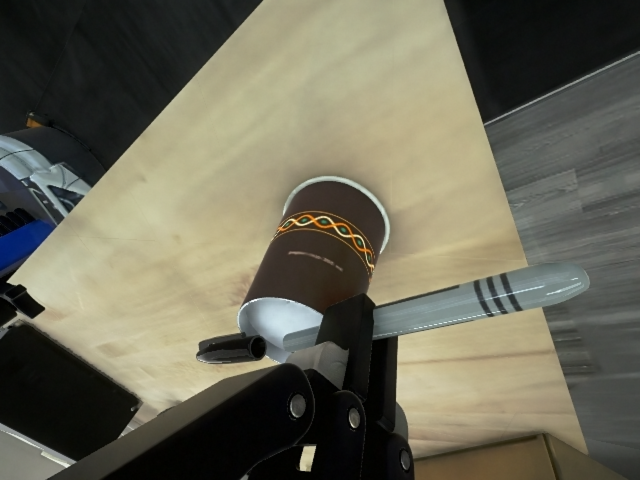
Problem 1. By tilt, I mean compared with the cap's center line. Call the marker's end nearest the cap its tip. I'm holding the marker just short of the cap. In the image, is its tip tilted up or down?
Down
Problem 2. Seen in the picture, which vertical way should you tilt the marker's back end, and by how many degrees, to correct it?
Down, 3°
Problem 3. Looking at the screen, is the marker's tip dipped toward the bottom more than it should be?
Yes
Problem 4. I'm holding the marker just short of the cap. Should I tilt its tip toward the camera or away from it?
Toward the camera.
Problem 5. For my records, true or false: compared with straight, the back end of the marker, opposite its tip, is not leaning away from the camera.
True
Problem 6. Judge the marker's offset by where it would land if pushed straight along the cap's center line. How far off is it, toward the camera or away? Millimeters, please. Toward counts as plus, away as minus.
-2 mm
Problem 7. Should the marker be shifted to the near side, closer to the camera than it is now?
Yes
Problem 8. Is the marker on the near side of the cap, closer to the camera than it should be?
No
